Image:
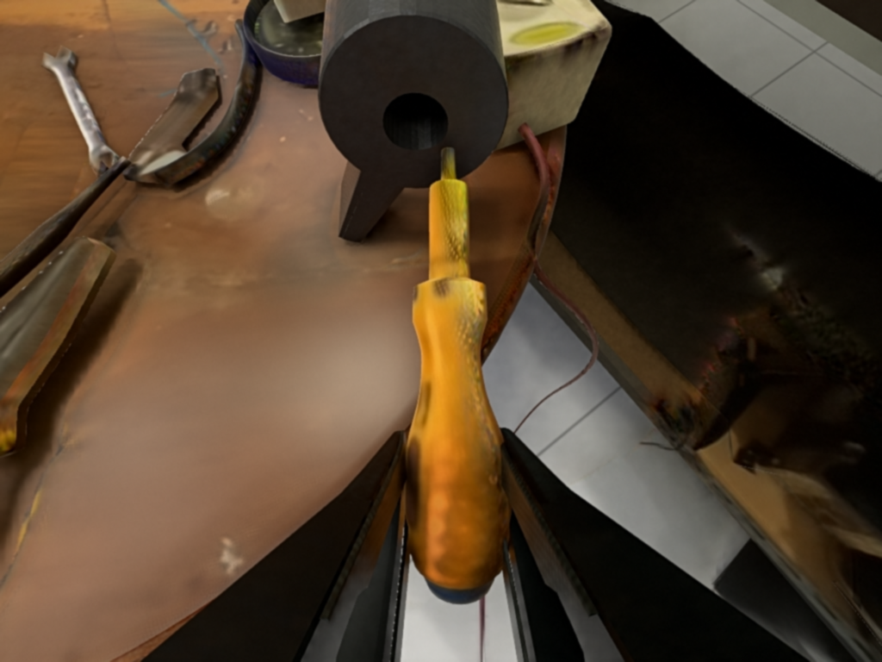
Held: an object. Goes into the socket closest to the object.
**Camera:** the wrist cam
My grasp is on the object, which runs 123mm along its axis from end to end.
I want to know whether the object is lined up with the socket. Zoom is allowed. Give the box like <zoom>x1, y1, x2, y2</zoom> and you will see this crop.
<zoom>280, 0, 560, 280</zoom>
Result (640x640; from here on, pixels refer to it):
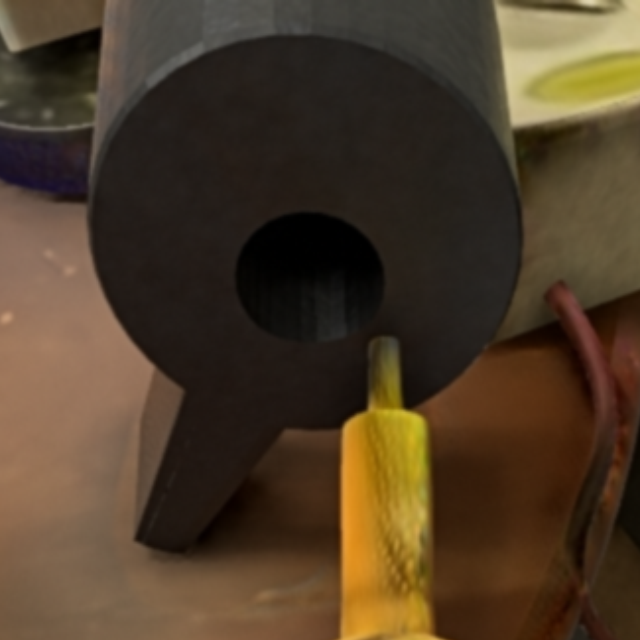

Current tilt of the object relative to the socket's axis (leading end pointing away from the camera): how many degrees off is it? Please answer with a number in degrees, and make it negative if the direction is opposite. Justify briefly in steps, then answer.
If it were straight, the object would be seen about 45° from end-on
It's seen about 59° from end-on
Its back end leans 59 - 45 = 14° away from the camera, so its leading end points toward the camera
So: -14

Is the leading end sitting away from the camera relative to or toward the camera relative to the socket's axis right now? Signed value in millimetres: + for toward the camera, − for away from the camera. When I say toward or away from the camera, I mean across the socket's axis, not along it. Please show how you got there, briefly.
Leading end at (384, 345), socket at (310, 286)
Gap along the axis ≈ 0.7 mm
Pushed straight in, it lands at (384, 341)
Its miss has a component of 57.8 px away from the camera
Scale that way ≈ 6.95 px/mm
Offset = 57.8 / 6.95 = 8.3 mm
So: -8.3

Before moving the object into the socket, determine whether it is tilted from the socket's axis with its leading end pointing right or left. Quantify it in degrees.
right, 1 degree

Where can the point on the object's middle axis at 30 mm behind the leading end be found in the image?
(388, 577)

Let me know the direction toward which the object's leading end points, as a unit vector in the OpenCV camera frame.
[-0.02, -1.00, 0.03]

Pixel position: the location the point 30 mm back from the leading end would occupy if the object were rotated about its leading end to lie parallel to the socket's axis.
(395, 552)

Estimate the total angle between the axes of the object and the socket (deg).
14 degrees
